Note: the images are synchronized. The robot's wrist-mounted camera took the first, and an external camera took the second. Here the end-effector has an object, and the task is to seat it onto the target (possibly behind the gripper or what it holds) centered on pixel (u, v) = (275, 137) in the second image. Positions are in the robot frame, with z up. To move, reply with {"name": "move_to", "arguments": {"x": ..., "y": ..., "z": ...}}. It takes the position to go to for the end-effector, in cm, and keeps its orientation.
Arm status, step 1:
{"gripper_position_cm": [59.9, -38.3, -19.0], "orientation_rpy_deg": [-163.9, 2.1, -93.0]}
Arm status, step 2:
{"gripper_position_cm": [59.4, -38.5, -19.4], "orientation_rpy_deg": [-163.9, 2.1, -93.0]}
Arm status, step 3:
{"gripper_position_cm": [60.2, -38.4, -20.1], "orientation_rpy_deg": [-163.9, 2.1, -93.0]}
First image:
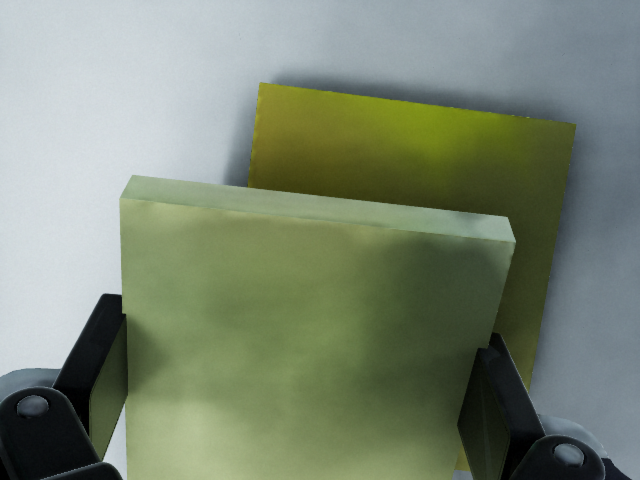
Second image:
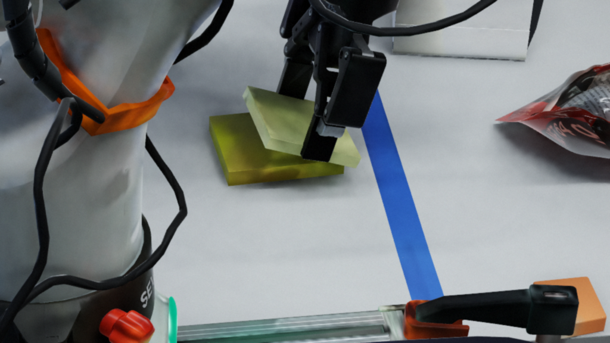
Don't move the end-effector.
{"name": "move_to", "arguments": {"x": 60.2, "y": -38.4, "z": -20.1}}
